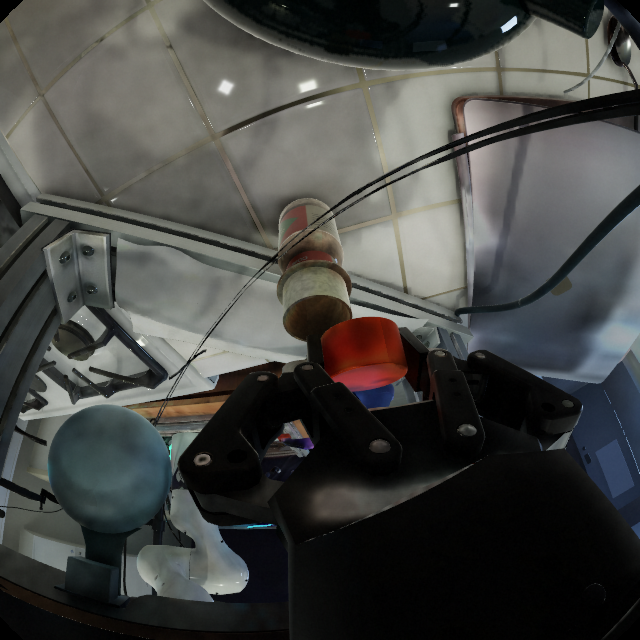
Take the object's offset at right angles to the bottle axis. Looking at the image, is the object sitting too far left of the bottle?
No

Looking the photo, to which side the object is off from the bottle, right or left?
Right

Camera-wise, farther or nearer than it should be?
Farther

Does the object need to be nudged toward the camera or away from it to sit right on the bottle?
Toward it

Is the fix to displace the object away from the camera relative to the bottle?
No

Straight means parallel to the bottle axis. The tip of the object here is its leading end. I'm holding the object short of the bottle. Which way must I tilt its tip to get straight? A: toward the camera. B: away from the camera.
B

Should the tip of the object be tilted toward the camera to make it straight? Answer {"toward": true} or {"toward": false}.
{"toward": false}

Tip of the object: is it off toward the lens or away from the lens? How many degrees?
Toward the lens, 13°
